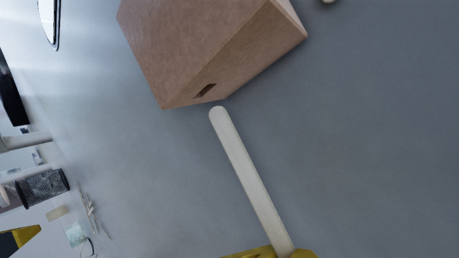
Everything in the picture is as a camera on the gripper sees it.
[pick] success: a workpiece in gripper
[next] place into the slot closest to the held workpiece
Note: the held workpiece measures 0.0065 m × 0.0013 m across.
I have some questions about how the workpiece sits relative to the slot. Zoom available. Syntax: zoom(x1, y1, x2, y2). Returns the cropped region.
zoom(110, 30, 290, 210)
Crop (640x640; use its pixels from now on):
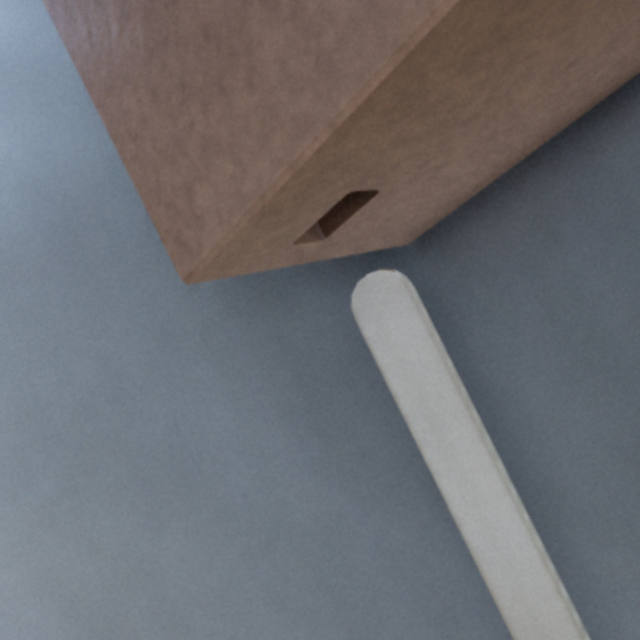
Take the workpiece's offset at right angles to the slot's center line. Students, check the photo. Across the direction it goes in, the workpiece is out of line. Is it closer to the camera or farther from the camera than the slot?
Closer
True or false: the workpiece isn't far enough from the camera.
True
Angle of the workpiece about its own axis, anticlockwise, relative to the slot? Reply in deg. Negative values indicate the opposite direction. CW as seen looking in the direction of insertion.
-16.2
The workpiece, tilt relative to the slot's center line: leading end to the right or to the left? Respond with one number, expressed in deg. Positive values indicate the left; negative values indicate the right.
-0.7
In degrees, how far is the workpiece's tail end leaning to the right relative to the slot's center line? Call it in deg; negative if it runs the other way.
-0.7
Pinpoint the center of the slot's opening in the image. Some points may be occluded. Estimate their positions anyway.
x=335, y=218
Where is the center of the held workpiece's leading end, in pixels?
x=369, y=273
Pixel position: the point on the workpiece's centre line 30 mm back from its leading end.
x=515, y=567
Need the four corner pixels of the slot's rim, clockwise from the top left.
x=290, y=245, x=350, y=191, x=382, y=189, x=323, y=240
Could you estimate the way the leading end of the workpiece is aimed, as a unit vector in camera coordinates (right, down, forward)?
[-0.45, -0.89, 0.02]
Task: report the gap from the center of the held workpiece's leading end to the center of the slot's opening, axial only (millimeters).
7.3 mm
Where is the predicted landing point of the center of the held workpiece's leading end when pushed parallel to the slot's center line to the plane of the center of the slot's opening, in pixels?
x=334, y=205
